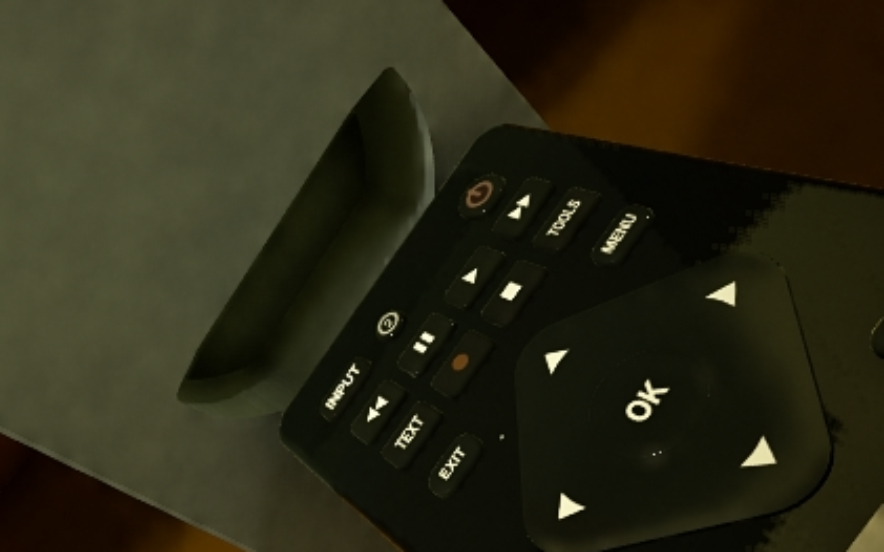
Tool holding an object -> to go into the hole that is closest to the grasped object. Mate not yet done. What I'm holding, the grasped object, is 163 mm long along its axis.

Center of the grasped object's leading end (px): [415, 309]
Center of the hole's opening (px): [325, 267]
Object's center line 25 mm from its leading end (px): [527, 364]
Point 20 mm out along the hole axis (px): [412, 301]
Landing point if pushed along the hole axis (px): [388, 298]
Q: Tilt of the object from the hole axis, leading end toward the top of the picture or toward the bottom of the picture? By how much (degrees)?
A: 2.6 degrees up
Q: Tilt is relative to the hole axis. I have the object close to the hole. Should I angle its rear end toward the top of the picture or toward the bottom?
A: Top
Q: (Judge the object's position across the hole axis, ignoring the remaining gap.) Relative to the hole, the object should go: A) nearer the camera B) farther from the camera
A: A
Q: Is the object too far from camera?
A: Yes
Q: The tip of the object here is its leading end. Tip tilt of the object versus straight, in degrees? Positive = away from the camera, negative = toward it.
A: +4.3°
